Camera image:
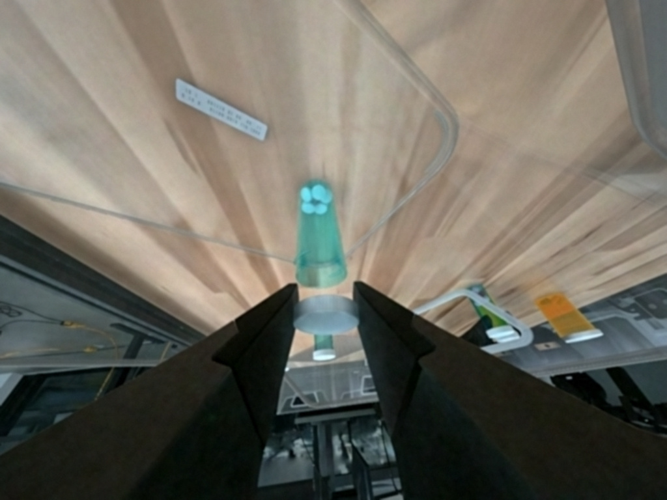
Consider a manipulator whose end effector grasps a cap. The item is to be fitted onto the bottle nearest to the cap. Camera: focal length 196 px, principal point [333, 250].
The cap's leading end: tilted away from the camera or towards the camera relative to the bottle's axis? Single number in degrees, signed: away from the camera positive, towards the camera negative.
+1.6
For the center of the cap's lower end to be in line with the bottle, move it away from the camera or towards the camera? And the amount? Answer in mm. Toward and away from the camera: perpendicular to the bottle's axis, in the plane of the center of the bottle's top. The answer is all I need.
5 mm towards
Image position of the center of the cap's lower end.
[326, 309]
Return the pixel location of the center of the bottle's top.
[321, 276]
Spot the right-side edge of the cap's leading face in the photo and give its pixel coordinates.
[357, 307]
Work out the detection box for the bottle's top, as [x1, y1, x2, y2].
[295, 261, 347, 288]
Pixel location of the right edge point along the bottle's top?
[347, 274]
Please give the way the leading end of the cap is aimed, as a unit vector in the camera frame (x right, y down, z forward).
[-0.04, -0.76, 0.65]
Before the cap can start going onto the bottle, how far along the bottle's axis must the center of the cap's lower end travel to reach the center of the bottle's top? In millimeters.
13 mm
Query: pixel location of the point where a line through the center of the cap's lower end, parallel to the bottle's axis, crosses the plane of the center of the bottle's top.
[324, 282]
